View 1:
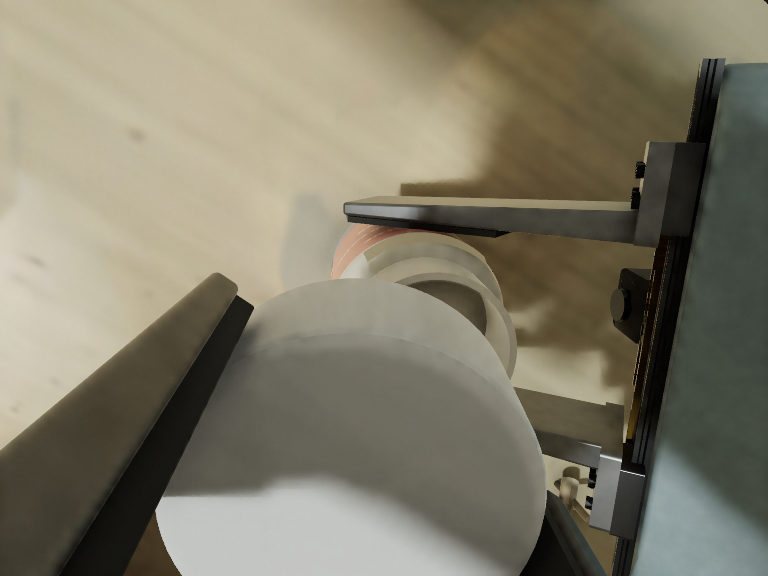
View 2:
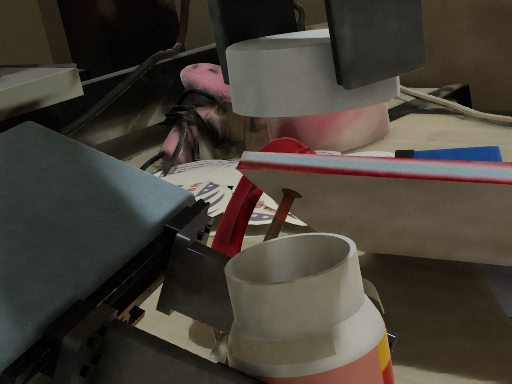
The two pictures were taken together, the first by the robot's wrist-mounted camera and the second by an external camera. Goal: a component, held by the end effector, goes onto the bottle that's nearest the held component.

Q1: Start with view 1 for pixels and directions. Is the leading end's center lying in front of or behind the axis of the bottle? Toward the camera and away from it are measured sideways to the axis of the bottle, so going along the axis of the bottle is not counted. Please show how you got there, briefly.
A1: View 1: leading end at [356, 429], bottle at [432, 356]
View 2: leading end at [316, 100], bottle at [289, 256]
Let g be the gap along the axis, d the offset away from view 1's camera, and s the offset to the right in view 1
s ≈ -19.2 mm
In view 1 it looks 5.7 mm out along the axis: 0.41 g + 0.9 d + 0.14 s = 5.7
In view 2 it looks 46.1 mm out along the axis: 0.94 g + 0.34 d + 0.03 s = 46.1
Solving: g = 55.4 mm, d = -15.9 mm
=> In front

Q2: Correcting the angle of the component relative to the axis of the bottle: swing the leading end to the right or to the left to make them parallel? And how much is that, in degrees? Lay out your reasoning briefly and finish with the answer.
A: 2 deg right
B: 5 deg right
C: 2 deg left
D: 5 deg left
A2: Leading end at [356, 429]
10 mm back along its center line: [353, 467]
If it were straight, that would be at [358, 463]
The difference has a component of 5.8 px to the left
At about 6.76 px/mm, that's 5.8 / 6.76 = 0.9 mm
Its tail end leans asin(0.9 / 10) = 5° that way, so its leading end points to the right
=> D

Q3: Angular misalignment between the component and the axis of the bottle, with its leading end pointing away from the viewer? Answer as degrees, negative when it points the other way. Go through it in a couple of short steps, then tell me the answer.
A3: Leading end at [356, 429]
10 mm back along its center line: [353, 467]
If it were straight, that would be at [358, 463]
The difference has a component of 2.5 px away from the viewer
At about 5.95 px/mm, that's 2.5 / 5.95 = 0.4 mm
Its tail end leans asin(0.4 / 10) = 2° that way, so its leading end points toward the viewer
=> -2

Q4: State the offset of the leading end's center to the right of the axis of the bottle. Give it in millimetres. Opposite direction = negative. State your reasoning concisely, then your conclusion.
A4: Leading end at [356, 429], bottle at [432, 356]
Gap along the axis ≈ 55.5 mm
Pushed straight on, it lands at [347, 321]
Its miss has a component of 72.4 px to the left
Scale that way ≈ 3.77 px/mm
Offset = 72.4 / 3.77 = 19.2 mm
=> -19.2
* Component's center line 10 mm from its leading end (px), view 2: [312, 68]
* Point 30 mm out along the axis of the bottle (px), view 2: [272, 175]
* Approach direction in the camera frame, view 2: [0.20, 0.94, 0.27]
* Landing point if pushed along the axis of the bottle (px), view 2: [346, 263]

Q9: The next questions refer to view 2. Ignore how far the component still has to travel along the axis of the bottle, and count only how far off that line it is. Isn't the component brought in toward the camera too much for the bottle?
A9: Yes

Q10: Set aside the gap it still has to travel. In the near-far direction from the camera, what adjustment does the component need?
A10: Move it farther from the camera.
